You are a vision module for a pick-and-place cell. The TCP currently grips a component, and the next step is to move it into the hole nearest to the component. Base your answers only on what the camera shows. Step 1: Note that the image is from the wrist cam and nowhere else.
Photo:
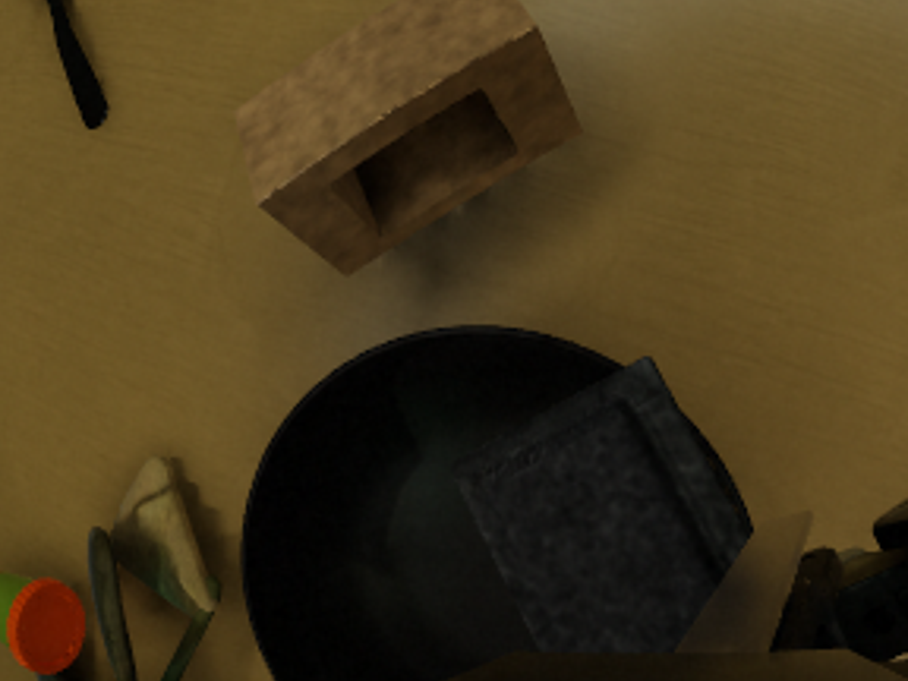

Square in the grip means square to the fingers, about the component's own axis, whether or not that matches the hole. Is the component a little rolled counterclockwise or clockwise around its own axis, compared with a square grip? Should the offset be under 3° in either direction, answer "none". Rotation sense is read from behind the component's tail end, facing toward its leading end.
none
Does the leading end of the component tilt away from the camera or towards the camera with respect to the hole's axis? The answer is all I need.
towards
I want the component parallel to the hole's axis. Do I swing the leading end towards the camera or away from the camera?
away
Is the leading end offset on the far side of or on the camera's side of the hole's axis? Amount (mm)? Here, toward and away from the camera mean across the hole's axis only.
camera's side, 5.8 mm
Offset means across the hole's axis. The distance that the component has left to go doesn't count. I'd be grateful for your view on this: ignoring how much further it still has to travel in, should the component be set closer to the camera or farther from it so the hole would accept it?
farther
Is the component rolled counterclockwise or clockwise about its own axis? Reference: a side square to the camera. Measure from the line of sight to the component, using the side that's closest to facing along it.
counterclockwise
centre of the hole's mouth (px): (427, 166)
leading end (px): (560, 419)
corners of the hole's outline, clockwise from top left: (326, 185), (482, 86), (520, 152), (381, 238)
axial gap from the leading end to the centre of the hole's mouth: 93.3 mm
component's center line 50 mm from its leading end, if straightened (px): (663, 612)
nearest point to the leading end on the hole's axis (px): (558, 429)
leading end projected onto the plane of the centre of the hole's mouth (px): (425, 152)
